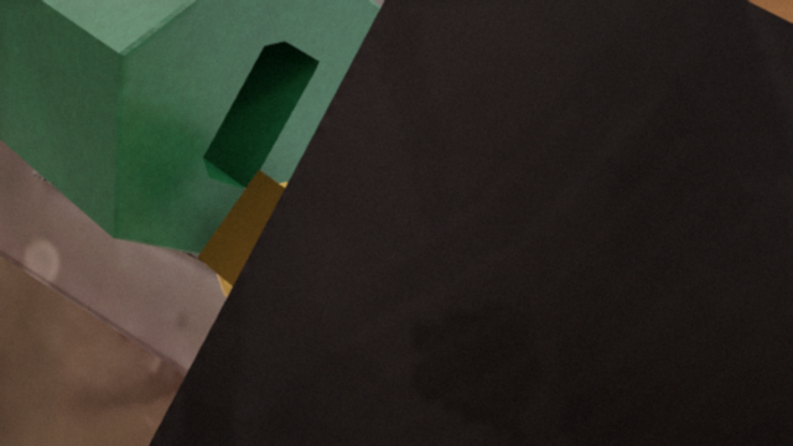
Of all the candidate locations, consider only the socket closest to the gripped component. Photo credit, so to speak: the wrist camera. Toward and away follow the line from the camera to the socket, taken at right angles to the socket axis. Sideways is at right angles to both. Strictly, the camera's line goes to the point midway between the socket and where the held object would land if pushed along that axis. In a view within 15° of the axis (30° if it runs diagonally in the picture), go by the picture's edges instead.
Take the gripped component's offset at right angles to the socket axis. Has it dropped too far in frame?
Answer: Yes

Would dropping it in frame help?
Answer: No

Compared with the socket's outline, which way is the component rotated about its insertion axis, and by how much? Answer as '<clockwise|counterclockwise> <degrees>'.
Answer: clockwise 9.4

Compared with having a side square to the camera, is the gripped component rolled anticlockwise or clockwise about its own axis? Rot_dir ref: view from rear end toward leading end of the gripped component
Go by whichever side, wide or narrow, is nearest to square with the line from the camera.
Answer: anticlockwise

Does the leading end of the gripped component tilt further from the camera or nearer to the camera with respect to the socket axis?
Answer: further

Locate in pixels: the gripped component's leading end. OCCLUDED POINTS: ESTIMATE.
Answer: [244, 222]

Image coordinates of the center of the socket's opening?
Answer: [259, 115]

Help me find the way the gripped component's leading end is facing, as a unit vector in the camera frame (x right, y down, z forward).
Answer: [-0.72, -0.48, 0.51]

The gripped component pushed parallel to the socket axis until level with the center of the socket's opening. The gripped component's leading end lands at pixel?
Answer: [210, 196]

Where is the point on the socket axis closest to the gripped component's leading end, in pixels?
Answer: [295, 139]
